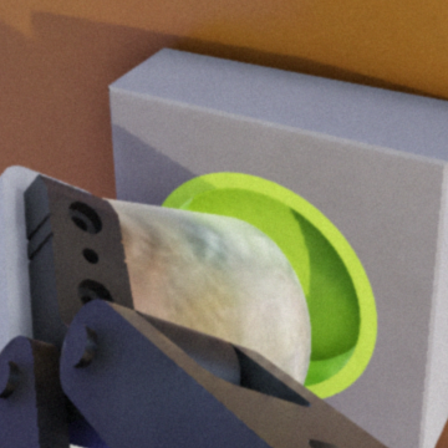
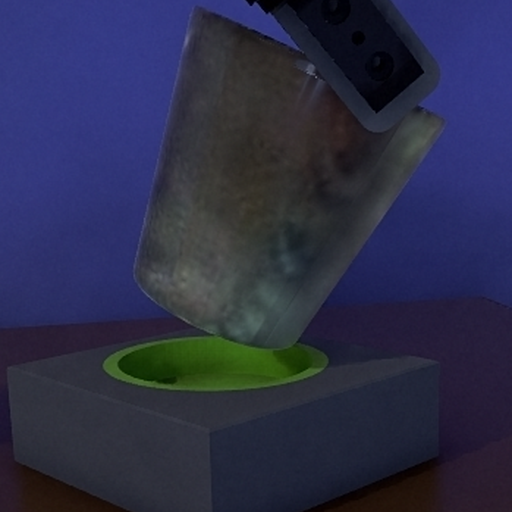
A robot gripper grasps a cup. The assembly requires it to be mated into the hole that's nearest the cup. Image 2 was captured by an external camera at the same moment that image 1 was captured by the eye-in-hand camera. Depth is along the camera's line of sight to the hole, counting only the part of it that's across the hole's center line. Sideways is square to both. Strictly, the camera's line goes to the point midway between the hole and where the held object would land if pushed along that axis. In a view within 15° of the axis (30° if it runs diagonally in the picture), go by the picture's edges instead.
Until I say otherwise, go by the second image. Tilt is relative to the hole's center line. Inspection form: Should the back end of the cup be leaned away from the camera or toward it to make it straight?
The back end should be leaned 5.8° away from the camera.
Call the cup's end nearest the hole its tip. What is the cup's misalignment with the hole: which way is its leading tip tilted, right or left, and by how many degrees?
Left, 24.3 degrees
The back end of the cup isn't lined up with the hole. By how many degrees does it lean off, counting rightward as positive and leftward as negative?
+24.3°
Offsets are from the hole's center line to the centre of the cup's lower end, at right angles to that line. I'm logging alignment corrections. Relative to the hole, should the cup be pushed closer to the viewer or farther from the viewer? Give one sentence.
It should be pushed farther from the viewer.
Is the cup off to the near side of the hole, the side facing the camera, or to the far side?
near
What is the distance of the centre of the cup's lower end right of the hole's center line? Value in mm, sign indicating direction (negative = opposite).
-0.3
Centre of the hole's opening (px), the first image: (255, 290)
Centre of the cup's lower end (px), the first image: (231, 322)
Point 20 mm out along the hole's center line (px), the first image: (219, 334)
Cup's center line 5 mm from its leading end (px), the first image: (218, 325)
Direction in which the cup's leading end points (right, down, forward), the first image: [0.75, 0.01, 0.66]
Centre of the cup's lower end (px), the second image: (212, 309)
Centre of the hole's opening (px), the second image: (215, 360)
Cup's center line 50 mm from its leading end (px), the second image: (281, 149)
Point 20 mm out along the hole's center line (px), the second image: (213, 293)
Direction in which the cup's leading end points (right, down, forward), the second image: [-0.40, 0.88, 0.27]
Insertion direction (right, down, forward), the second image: [0.02, 0.97, 0.23]
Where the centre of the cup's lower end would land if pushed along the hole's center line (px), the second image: (214, 361)
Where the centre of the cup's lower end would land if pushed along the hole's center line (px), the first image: (259, 289)
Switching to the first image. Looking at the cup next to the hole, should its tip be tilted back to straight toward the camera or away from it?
Its tip should be tilted back toward the camera.
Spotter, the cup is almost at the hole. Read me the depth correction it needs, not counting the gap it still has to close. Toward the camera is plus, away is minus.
-1.1 mm
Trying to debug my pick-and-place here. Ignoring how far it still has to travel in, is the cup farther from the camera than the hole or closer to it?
Closer
